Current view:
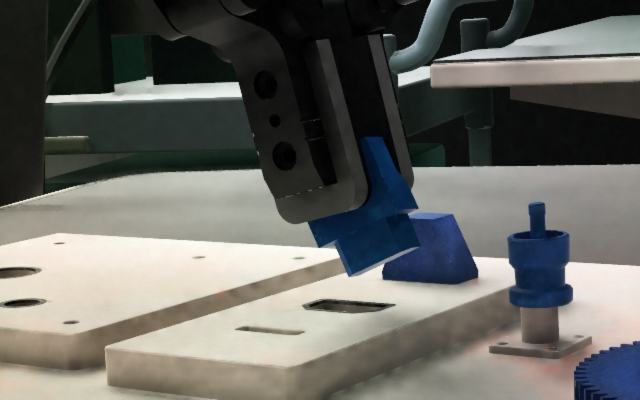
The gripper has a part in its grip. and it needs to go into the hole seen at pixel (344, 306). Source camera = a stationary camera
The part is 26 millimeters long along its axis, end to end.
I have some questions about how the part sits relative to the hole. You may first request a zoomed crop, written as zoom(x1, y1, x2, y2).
zoom(250, 130, 520, 400)
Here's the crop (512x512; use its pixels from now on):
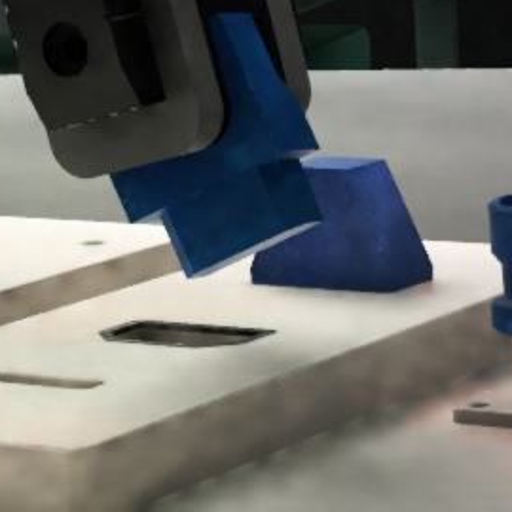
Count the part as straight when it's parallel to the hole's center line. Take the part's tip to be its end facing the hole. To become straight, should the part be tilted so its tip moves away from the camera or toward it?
It should be tilted so its tip moves away from the camera.
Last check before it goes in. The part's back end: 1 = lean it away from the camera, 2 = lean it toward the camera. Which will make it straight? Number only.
2
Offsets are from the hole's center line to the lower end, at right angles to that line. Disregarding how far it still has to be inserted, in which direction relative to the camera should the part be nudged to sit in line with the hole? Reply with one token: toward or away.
away
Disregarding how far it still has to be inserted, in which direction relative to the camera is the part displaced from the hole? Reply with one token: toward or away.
toward
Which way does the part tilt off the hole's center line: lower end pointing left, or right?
Right
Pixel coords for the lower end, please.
(252, 251)
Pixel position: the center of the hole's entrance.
(179, 334)
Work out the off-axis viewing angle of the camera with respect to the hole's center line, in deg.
79°
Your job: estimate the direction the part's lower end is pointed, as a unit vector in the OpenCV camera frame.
[0.39, 0.91, -0.13]
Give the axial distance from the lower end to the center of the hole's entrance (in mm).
11.4 mm
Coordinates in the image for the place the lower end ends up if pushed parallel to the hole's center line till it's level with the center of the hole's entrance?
(257, 345)
